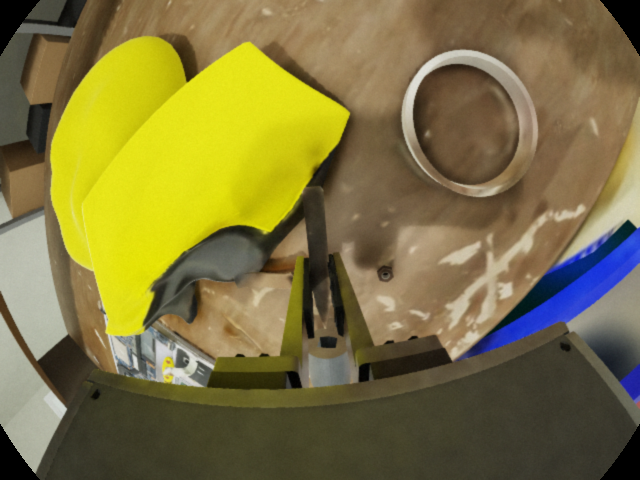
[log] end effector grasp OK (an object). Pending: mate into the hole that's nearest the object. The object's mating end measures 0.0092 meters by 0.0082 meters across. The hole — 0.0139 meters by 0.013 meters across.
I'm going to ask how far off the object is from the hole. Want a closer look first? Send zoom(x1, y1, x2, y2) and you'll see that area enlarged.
zoom(260, 270, 370, 380)
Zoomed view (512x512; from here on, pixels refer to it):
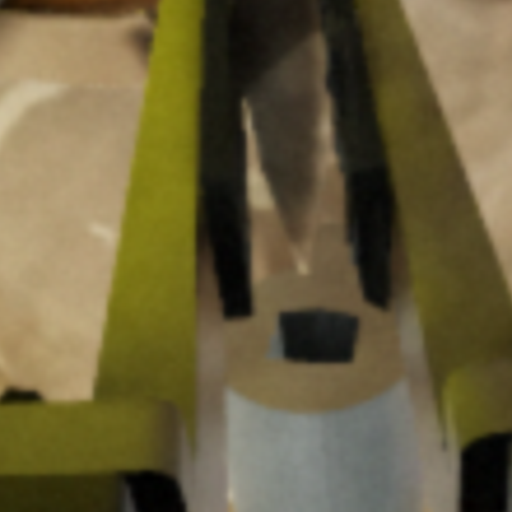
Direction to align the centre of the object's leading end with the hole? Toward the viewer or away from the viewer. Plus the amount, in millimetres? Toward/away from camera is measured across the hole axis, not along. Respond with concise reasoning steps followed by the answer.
Leading end at (302, 251), hole at (314, 335)
Gap along the axis ≈ 16.9 mm
Pushed straight in, it lands at (309, 328)
Its miss has a component of 7.3 px away from the viewer
Scale that way ≈ 4.11 px/mm
Offset = 7.3 / 4.11 = 1.8 mm
Answer: 1.8 mm toward
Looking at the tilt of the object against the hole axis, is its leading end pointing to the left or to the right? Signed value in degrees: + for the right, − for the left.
0
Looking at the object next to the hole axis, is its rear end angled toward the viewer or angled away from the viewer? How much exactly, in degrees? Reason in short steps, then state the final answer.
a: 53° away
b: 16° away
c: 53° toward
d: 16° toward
If it were straight, the object would be seen about 50° from end-on
It's seen about 34° from end-on
Its rear end leans 50 - 34 = 16° toward the viewer, so its leading end points away from the viewer
Answer: d
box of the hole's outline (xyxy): [267, 308, 360, 363]
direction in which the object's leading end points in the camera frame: [0.07, 0.80, 0.60]
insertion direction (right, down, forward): [0.08, 0.93, 0.35]
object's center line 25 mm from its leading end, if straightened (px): (289, 120)
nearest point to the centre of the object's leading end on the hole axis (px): (307, 258)
